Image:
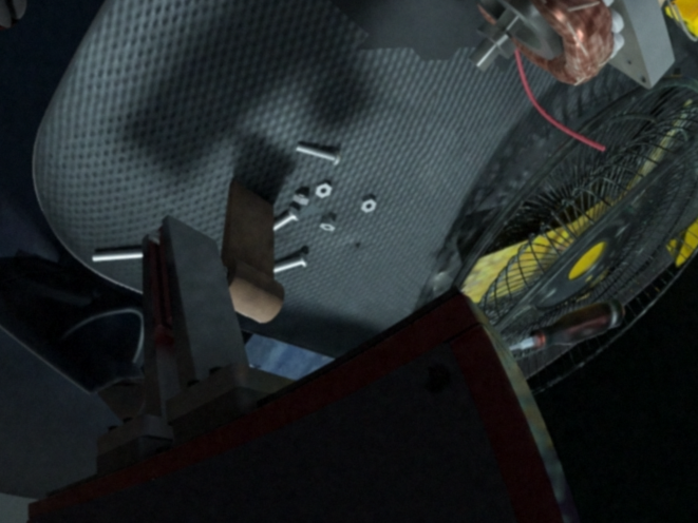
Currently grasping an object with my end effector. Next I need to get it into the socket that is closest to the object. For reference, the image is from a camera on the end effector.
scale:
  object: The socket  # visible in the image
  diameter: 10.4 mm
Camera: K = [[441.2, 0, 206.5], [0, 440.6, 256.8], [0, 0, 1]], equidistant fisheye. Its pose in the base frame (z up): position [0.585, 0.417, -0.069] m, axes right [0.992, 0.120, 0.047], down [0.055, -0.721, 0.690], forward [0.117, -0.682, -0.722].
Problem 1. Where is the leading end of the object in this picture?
(222, 276)

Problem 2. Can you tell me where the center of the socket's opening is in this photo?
(221, 277)

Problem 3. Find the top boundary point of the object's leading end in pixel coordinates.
(227, 267)

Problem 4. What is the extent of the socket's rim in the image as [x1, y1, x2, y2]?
[213, 265, 229, 289]

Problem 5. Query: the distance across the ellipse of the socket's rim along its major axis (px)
25 px

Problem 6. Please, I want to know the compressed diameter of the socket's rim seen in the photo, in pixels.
13 px

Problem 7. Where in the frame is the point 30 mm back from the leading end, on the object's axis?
(163, 240)

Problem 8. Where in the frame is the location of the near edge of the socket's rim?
(227, 280)

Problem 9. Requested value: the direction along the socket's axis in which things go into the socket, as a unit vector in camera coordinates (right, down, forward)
[0.79, 0.42, 0.45]

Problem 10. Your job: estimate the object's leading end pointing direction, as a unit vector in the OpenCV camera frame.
[0.73, 0.45, 0.51]

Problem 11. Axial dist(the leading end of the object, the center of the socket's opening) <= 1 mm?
Yes

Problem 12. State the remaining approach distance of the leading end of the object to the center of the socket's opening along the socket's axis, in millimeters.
0.6 mm

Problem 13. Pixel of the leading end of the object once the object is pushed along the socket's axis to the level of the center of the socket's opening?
(224, 277)

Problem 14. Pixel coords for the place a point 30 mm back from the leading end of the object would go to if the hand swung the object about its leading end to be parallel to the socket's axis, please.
(159, 243)

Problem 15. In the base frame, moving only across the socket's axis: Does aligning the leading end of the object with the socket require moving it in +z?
No

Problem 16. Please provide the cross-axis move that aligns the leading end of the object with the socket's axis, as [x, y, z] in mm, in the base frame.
[-0.9, -1.4, -1.1]

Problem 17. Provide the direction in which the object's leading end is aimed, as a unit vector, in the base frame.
[0.81, -0.58, -0.02]

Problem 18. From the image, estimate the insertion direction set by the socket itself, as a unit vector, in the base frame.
[0.86, -0.51, 0.00]

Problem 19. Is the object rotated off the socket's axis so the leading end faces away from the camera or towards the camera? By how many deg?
Away, 3.8°

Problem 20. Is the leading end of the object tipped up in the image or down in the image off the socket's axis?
Down
